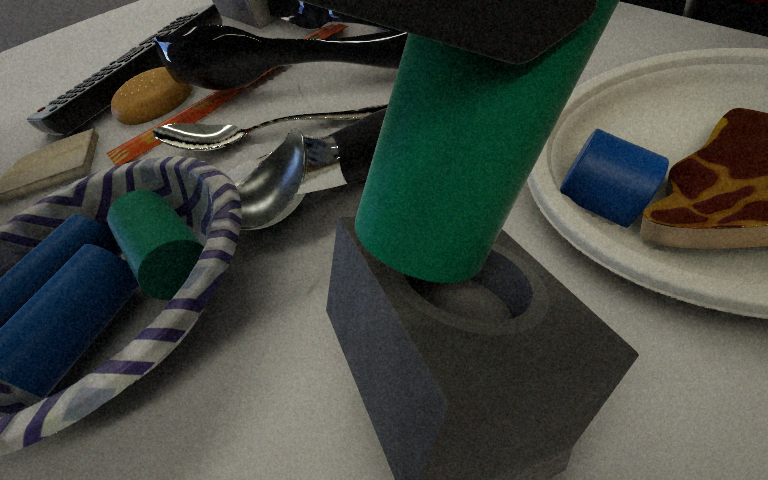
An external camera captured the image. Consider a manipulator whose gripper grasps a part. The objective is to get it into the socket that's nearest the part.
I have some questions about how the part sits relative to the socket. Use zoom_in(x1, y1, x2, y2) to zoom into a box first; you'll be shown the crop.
zoom_in(200, 30, 570, 400)
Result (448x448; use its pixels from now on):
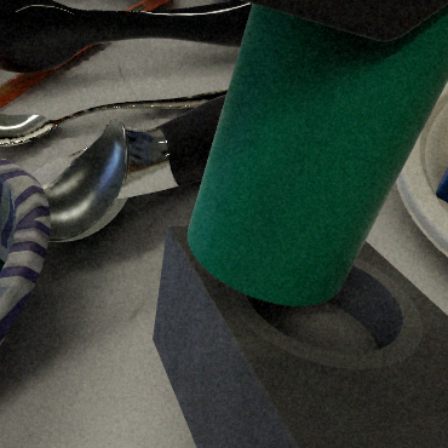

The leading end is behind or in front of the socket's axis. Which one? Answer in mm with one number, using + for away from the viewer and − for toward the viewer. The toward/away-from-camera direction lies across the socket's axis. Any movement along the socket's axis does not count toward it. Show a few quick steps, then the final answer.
Leading end at (265,253), socket at (322,295)
Gap along the axis ≈ 8.2 mm
Pushed straight in, it lands at (255,289)
Its miss has a component of 14.1 px toward the viewer
Scale that way ≈ 2.95 px/mm
Offset = 14.1 / 2.95 = 4.8 mm
So: -4.8

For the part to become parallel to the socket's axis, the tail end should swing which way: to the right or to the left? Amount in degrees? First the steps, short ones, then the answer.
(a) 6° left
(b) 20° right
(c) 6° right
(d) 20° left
Leading end at (265,253)
30 mm back along its center line: (328,93)
If it were straight, that would be at (307,88)
The difference has a component of 21.0 px to the right
At about 6.67 px/mm, that's 21.0 / 6.67 = 3.1 mm
Its tail end leans asin(3.1 / 30) = 6° that way, so its leading end points to the left
So: a
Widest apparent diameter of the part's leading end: 164 px
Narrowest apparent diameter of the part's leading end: 82 px
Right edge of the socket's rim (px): (403,320)
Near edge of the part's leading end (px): (246,297)
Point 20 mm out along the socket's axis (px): (354,205)
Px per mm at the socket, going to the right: 5.2
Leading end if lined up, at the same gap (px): (334,260)
